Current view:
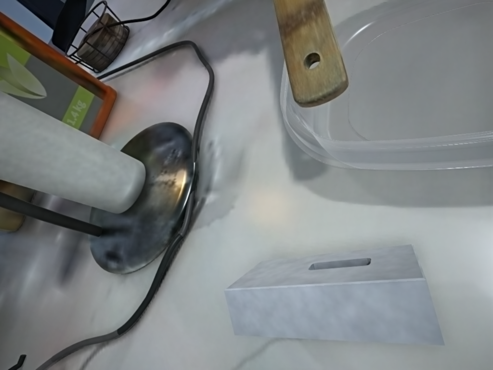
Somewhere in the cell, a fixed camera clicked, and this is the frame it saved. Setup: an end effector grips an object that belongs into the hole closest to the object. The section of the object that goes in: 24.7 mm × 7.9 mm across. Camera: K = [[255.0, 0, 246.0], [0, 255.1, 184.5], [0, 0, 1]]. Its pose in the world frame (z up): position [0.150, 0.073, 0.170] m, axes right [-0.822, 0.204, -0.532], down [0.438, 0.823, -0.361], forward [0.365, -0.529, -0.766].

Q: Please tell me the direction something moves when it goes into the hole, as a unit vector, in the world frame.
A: [0.21, 0.88, -0.43]

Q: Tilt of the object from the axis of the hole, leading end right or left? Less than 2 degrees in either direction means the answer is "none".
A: none

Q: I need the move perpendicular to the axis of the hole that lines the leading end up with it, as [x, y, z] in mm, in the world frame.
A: [11.4, -1.4, 2.5]

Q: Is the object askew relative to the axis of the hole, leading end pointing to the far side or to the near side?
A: Near side

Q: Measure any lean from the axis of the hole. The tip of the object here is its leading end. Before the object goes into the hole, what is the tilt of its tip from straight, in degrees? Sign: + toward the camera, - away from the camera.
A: +12°

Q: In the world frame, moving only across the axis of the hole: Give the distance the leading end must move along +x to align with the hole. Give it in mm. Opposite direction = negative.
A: +11.4

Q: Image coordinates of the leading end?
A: [323, 101]

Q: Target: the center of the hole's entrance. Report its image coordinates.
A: [338, 264]

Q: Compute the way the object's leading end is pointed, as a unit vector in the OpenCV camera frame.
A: [0.15, 0.96, -0.25]

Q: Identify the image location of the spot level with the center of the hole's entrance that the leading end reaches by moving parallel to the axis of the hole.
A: [366, 259]
